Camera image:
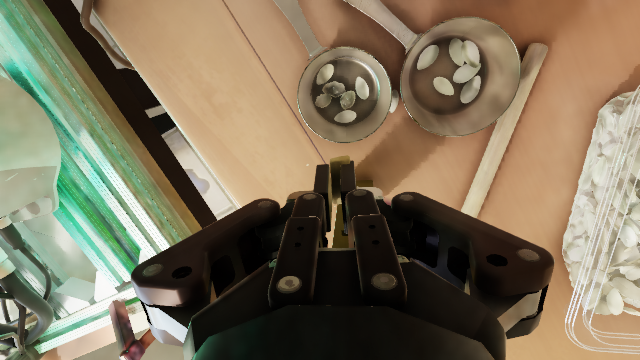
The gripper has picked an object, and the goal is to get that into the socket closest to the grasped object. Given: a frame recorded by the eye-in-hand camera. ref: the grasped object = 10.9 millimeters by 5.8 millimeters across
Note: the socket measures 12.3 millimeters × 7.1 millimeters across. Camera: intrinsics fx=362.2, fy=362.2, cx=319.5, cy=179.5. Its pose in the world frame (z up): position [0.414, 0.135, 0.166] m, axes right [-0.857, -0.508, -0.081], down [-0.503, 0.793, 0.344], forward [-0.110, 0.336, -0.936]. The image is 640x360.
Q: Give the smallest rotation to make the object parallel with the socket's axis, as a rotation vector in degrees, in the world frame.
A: [4, 3, 2]
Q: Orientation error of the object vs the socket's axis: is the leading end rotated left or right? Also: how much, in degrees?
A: 2° left
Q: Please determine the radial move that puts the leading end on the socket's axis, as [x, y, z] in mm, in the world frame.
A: [-3.8, -2.8, -0.4]
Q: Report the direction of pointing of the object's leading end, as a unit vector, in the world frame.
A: [-0.55, 0.83, -0.08]
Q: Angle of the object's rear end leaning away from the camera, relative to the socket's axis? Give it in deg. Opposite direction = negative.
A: -5
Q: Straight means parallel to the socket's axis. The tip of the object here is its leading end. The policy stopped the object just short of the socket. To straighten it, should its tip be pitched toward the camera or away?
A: Its tip should be pitched toward the camera.
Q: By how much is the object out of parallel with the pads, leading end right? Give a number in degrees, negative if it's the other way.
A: -1
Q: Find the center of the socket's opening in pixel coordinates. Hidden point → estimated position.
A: (351, 233)
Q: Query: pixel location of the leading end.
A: (341, 203)
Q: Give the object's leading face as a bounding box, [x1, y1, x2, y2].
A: [332, 201, 350, 205]
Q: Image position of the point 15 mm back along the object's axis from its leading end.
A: (340, 178)
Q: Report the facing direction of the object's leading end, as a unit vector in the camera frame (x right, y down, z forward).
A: [0.06, 0.91, 0.41]
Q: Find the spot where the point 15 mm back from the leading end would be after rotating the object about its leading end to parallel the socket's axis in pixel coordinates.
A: (339, 177)
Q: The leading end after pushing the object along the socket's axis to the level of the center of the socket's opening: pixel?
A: (343, 233)
